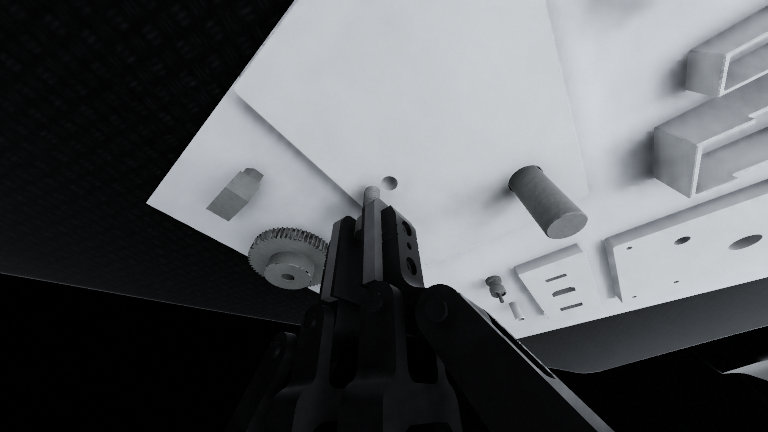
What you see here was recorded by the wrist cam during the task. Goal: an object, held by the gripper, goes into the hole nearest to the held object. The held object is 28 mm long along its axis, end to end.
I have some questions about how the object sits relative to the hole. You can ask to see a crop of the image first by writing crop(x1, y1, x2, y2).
crop(330, 130, 430, 230)
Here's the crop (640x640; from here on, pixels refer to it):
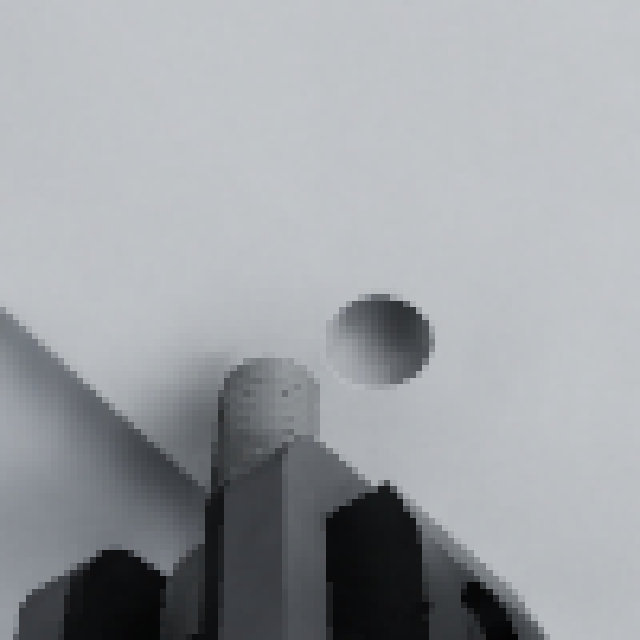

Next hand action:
Tilt the object's tail end 2 degrees to the right and 9 degrees nearer to the camera, pivoting on its leading end. Shift the object 0.0088 m to the right and 0.0009 m nearer to the camera. Then push it straight in.
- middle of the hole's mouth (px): (377, 344)
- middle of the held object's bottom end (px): (270, 392)
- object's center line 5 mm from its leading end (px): (266, 437)
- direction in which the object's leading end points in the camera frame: [0.03, -0.78, 0.63]
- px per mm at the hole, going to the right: 12.1
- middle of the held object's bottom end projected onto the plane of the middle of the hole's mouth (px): (272, 354)
